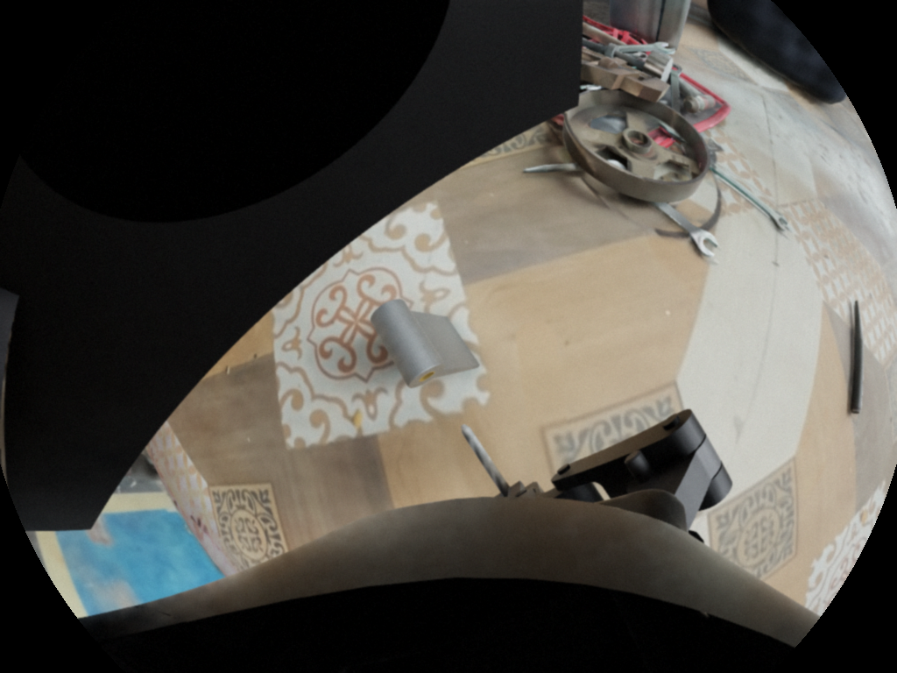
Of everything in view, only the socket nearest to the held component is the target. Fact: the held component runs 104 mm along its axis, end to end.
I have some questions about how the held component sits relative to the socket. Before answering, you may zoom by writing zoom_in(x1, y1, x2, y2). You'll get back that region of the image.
zoom_in(380, 330, 520, 470)
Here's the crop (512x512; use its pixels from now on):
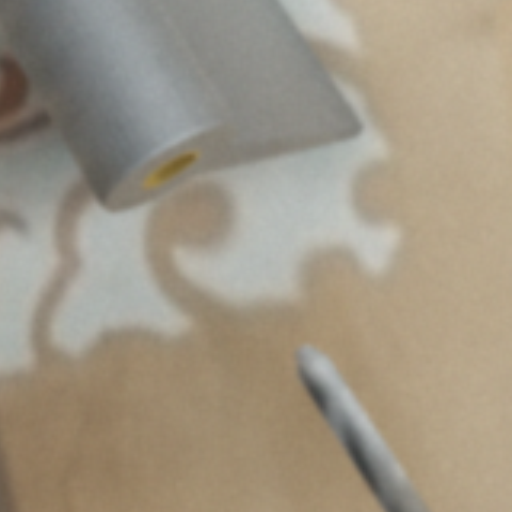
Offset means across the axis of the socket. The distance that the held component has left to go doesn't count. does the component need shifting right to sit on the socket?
no
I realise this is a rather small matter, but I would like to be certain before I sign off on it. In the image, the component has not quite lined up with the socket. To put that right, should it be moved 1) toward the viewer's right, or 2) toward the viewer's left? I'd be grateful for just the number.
2
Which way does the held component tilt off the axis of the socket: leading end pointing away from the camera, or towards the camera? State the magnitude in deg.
5.2° away
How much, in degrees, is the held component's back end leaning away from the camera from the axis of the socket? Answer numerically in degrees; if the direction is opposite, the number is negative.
-5.2
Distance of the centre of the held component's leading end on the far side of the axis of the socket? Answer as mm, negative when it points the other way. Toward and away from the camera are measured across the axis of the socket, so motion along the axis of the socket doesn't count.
-1
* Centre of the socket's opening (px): [171, 169]
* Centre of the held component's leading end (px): [301, 348]
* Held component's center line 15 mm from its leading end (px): [357, 435]
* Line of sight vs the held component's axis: 81.3°
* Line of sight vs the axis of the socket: 75.9°
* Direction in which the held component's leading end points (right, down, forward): [-0.52, -0.76, 0.39]
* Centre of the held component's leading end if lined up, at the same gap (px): [288, 356]
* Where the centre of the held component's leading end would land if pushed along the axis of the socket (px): [183, 161]
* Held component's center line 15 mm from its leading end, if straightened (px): [357, 435]
